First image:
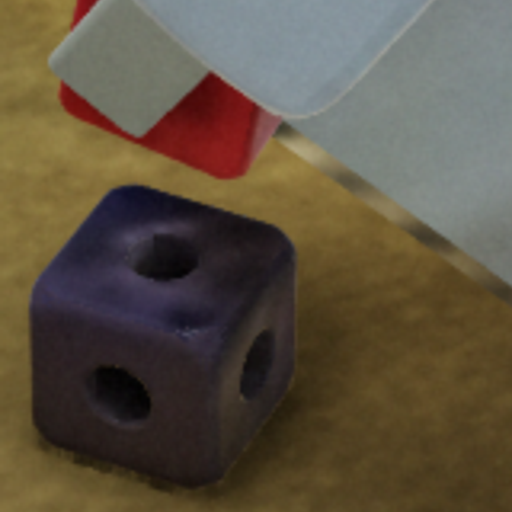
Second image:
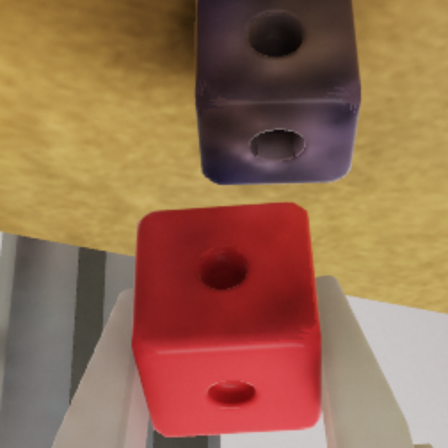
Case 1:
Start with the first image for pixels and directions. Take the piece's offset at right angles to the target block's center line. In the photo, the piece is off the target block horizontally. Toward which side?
The right side

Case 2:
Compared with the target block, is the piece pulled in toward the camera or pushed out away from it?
Pushed out

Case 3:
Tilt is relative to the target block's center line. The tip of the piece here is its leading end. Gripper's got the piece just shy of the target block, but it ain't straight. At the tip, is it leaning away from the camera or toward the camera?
Away

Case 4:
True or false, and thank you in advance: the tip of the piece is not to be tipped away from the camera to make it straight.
True

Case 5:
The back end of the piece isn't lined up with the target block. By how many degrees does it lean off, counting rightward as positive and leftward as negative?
+9°

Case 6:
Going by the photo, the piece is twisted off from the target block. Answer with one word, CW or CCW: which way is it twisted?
CCW
